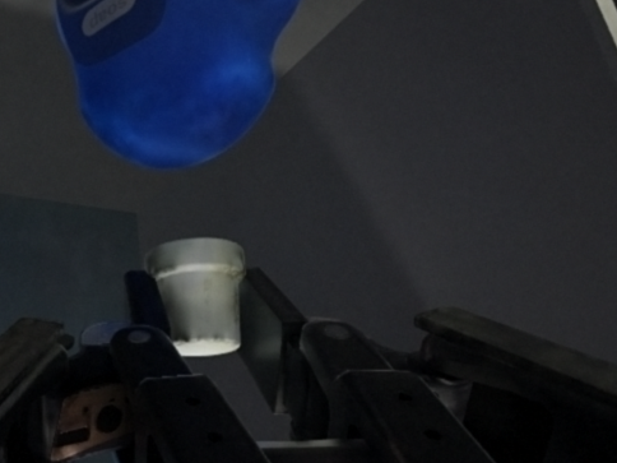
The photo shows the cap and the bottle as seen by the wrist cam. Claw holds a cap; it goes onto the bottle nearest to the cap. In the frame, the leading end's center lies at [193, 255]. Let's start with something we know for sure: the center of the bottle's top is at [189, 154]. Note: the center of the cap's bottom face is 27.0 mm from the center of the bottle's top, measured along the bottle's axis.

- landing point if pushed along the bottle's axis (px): [181, 165]
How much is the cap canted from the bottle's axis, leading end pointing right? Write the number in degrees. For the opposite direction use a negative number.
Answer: 2
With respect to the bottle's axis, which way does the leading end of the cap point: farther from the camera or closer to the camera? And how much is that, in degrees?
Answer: closer, 1°
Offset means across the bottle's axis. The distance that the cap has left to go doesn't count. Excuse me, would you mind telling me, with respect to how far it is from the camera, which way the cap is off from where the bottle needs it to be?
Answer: Too far from the camera
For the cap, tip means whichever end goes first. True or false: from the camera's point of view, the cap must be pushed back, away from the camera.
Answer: False
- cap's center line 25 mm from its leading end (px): [200, 349]
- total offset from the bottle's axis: 5.3 mm
